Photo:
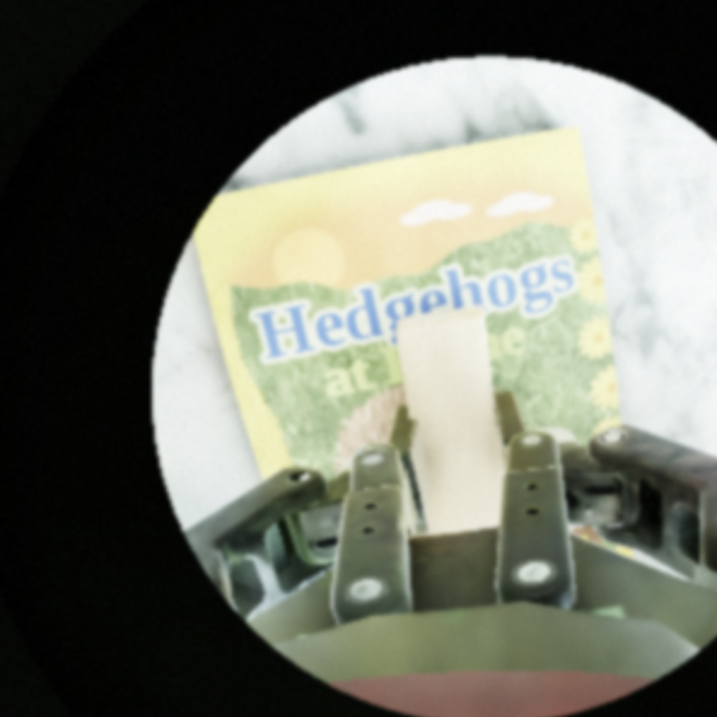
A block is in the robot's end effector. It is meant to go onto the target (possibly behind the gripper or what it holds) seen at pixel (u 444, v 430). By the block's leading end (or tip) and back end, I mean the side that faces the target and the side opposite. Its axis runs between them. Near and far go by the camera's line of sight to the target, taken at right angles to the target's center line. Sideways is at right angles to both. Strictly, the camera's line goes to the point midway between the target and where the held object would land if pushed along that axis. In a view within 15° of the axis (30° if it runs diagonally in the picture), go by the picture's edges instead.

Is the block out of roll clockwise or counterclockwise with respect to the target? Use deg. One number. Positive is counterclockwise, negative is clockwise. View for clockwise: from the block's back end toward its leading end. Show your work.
Across its leading end, its midline runs from (418, 429) to (496, 420)
Matched to the target, that would run from (418, 431) to (496, 417)
So it's rolled about 4° clockwise
=> -4
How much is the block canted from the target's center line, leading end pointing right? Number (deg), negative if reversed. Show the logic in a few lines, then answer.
Leading end at (457, 425)
10 mm back along its center line: (457, 438)
If it were straight, that would be at (464, 437)
The difference has a component of 6.4 px left
At about 3.35 px/mm, that's 6.4 / 3.35 = 1.9 mm
Its back end leans asin(1.9 / 10) = 11° that way, so its leading end points right
=> 11
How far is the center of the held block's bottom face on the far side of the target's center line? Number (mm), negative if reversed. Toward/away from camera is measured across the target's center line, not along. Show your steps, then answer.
Leading end at (457, 425), target at (444, 430)
Gap along the axis ≈ 15.1 mm
Pushed straight on, it lands at (447, 407)
Its miss has a component of 18.8 px closer to the camera
Scale that way ≈ 2.65 px/mm
Offset = 18.8 / 2.65 = 7.1 mm
=> -7.1
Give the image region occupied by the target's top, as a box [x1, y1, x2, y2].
[185, 124, 635, 659]
